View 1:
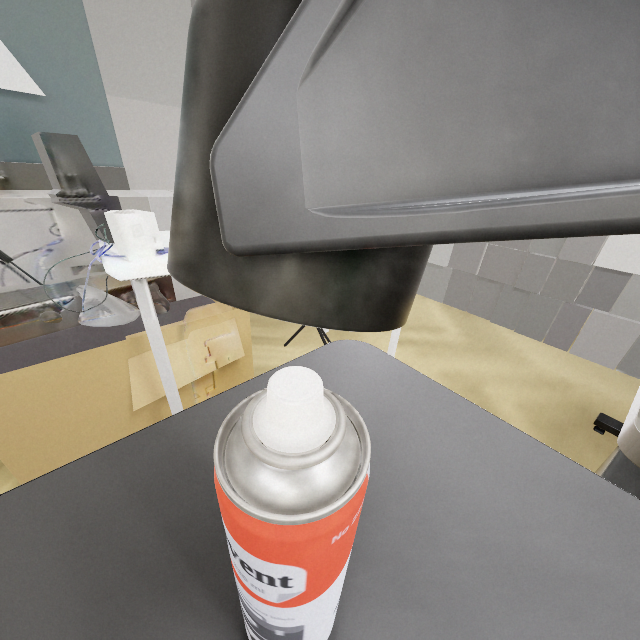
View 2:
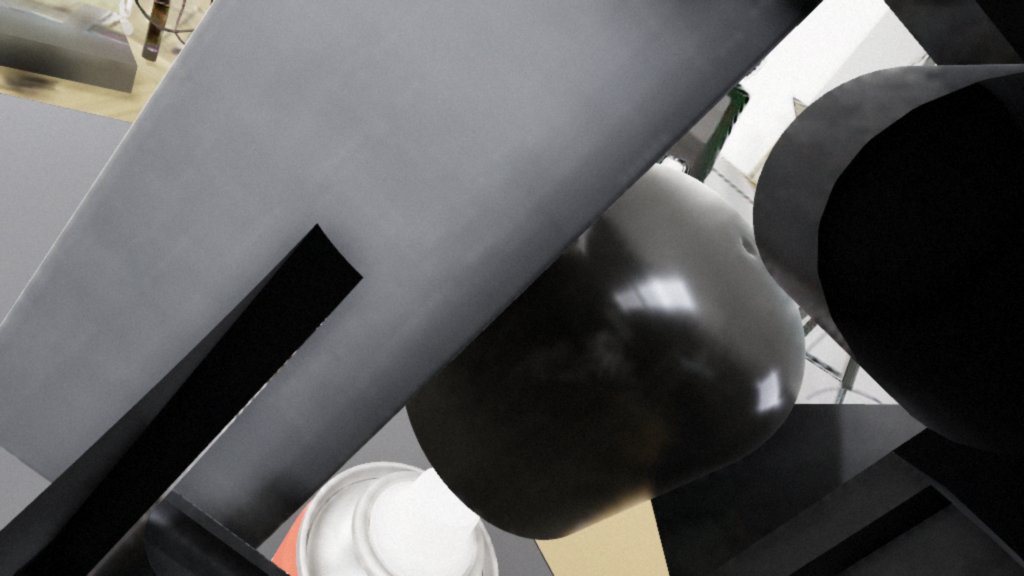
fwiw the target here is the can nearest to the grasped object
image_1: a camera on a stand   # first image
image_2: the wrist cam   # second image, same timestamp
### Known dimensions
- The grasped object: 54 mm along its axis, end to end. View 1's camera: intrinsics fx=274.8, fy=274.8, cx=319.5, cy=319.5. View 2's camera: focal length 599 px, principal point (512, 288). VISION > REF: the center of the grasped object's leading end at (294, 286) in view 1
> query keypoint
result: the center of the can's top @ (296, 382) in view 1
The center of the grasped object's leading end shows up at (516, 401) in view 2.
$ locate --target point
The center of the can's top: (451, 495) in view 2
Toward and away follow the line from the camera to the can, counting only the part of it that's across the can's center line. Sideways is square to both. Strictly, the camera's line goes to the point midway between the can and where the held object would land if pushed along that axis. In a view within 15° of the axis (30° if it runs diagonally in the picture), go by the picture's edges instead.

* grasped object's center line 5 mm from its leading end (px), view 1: (299, 265)
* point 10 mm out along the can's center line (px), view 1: (296, 354)
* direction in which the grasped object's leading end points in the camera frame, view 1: [-0.24, 0.92, 0.29]
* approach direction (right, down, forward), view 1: [-0.06, 0.87, 0.48]
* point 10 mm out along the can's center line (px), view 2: (472, 468)
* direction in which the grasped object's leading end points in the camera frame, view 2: [-0.63, 0.53, 0.57]
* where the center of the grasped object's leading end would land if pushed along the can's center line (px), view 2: (446, 490)
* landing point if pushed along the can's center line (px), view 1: (293, 385)
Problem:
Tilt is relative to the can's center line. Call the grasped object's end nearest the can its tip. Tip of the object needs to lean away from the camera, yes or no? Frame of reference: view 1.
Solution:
Yes
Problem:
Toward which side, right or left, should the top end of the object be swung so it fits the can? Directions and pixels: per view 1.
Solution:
left
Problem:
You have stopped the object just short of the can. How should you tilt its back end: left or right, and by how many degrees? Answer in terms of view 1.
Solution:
Left, 11°
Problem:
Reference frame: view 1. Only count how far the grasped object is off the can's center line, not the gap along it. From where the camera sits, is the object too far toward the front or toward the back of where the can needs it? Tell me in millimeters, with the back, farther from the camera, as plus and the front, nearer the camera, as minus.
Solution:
-1.3 mm
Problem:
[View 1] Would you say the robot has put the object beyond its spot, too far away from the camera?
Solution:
No
